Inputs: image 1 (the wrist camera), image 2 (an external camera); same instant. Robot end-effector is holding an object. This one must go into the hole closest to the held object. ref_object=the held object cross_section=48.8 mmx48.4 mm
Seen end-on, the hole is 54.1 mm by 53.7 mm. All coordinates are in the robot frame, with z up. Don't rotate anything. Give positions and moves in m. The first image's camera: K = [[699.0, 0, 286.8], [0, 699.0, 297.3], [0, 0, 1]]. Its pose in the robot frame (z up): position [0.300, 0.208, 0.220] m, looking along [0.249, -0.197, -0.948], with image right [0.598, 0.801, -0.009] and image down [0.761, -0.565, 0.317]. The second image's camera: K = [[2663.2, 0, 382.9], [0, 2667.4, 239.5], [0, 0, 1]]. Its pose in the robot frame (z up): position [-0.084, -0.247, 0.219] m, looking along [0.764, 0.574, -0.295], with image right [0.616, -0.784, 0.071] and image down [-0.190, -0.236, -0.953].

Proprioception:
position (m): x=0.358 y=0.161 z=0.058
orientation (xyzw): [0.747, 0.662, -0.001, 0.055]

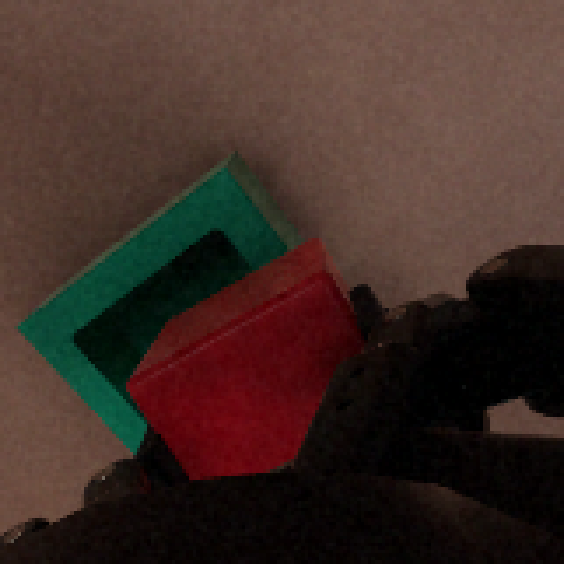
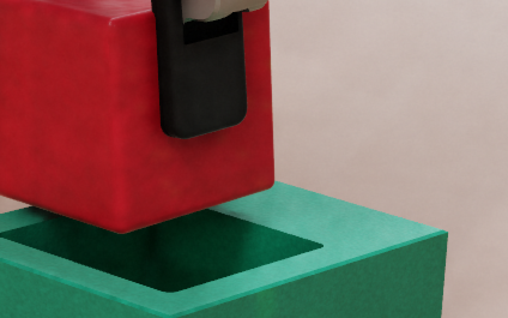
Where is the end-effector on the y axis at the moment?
0.161
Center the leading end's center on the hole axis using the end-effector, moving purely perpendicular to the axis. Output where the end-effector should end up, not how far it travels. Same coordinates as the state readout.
x=0.346 y=0.141 z=0.058
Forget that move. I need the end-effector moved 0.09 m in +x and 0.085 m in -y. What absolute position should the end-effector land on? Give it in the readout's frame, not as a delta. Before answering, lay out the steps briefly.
Now at x=0.358 y=0.161 z=0.058
Move by x=0.090 y=-0.085 z=0.000
x: 0.358 + 0.090 = 0.448
y: 0.161 - 0.085 = 0.076
z: 0.058 + 0.000 = 0.058
Answer: x=0.448 y=0.076 z=0.058
